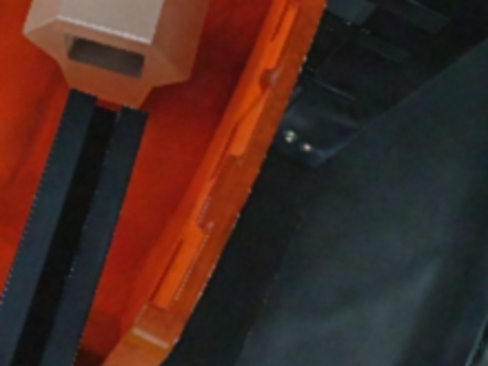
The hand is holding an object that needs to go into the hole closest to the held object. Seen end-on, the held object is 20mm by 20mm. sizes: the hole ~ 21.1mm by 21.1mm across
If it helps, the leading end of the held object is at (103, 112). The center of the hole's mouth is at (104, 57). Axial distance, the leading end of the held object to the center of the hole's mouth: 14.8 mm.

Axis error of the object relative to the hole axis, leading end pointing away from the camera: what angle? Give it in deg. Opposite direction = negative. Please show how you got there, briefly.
If it were straight, the object would be seen about 77° from end-on
It's seen about 71° from end-on
Its rear end leans 77 - 71 = 6° towards the camera, so its leading end points away from the camera
Answer: 6

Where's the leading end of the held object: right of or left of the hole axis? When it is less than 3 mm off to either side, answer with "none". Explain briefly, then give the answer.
Leading end at (103, 112), hole at (104, 57)
Gap along the axis ≈ 14.8 mm
Pushed straight in, it lands at (120, 59)
Its miss has a component of 16.0 px right
Scale that way ≈ 3.85 px/mm
Offset = 16.0 / 3.85 = 4.2 mm
Answer: Right
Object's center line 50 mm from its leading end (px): (42, 305)
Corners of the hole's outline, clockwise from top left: (63, 32), (145, 55), (140, 79), (67, 59)
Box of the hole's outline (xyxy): [63, 32, 145, 79]
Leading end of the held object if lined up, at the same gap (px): (87, 110)
